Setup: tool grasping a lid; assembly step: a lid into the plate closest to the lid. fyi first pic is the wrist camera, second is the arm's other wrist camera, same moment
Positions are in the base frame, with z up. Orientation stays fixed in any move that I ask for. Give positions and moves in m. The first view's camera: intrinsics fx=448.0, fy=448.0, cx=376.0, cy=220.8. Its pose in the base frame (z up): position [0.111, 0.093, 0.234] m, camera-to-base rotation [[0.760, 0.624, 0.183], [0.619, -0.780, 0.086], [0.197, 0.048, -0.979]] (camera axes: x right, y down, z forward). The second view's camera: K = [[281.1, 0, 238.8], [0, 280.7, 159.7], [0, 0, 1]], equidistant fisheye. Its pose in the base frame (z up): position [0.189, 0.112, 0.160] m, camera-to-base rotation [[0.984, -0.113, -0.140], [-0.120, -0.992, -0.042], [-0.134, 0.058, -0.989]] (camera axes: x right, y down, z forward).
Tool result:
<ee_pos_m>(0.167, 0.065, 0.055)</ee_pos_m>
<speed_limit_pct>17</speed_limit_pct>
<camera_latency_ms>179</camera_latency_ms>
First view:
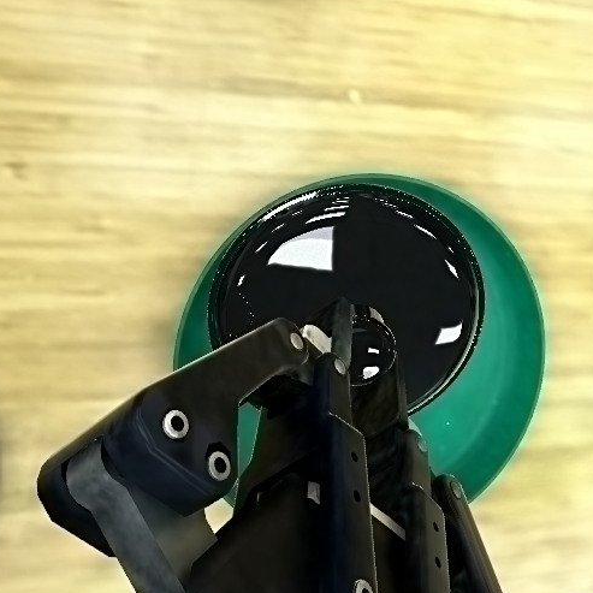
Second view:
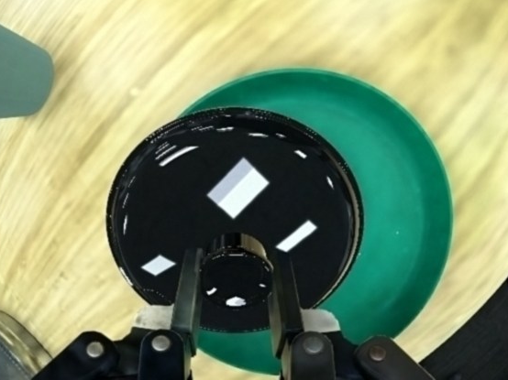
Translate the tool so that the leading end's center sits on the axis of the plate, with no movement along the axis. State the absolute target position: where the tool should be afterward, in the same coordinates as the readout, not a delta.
(0.195, 0.052, 0.055)

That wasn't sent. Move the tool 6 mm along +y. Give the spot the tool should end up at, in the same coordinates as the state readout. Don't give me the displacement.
(0.167, 0.071, 0.055)
